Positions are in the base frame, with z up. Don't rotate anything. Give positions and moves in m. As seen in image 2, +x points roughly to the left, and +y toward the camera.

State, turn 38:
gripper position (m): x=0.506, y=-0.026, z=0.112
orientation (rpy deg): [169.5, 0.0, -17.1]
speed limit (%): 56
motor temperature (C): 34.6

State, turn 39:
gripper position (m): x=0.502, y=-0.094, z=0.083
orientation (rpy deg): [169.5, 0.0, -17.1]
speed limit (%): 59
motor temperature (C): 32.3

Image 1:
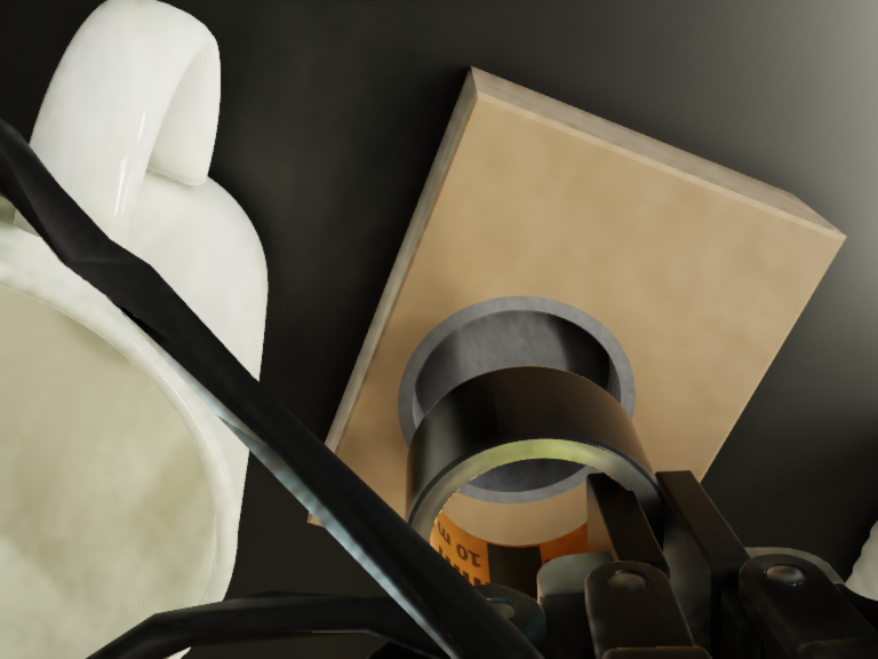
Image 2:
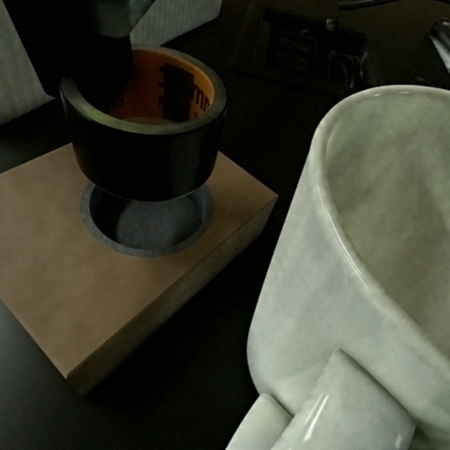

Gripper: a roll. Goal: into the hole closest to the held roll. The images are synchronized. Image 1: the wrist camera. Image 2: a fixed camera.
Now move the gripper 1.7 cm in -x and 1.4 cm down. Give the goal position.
x=0.485, y=-0.094, z=0.069

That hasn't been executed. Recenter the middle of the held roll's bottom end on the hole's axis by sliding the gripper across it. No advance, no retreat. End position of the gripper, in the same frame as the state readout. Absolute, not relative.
x=0.502, y=-0.098, z=0.083

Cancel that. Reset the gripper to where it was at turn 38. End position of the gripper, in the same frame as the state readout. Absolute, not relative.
x=0.506, y=-0.026, z=0.112
